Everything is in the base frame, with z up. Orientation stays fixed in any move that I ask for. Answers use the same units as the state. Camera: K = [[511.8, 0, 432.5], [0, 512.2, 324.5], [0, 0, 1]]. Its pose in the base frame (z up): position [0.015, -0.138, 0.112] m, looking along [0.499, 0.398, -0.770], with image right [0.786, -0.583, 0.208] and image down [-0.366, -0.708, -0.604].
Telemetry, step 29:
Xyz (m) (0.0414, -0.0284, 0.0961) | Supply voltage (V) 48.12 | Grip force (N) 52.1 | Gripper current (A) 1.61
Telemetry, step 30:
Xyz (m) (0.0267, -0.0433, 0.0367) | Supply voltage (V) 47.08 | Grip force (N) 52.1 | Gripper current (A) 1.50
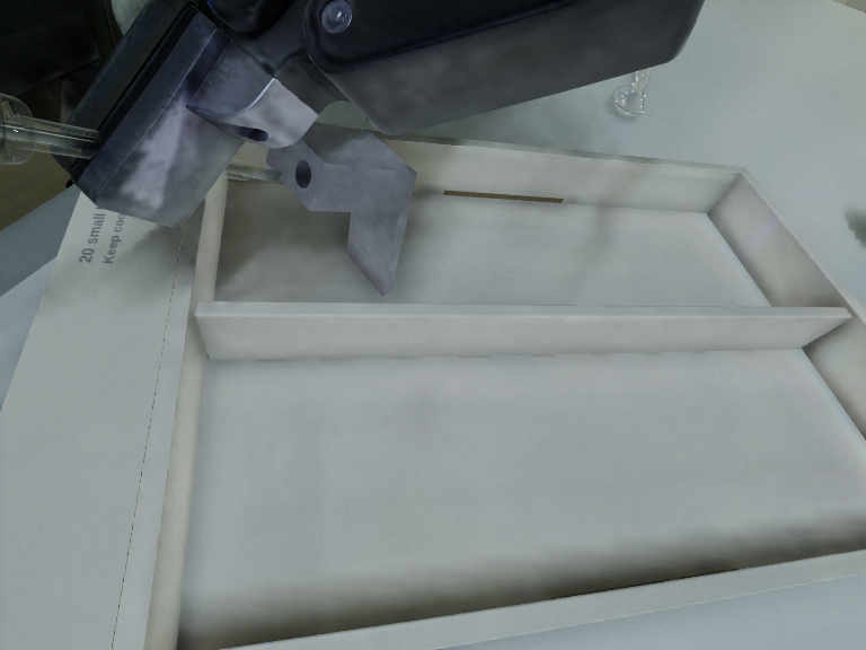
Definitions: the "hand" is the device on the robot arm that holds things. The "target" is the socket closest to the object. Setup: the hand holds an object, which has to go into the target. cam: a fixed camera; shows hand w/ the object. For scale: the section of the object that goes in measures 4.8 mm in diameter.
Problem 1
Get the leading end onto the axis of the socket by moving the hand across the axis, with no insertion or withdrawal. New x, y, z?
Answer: (0.0279, -0.0467, 0.0399)
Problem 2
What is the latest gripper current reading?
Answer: 1.50 A
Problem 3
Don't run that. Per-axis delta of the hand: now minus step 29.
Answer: (-0.0147, -0.0149, -0.0594)
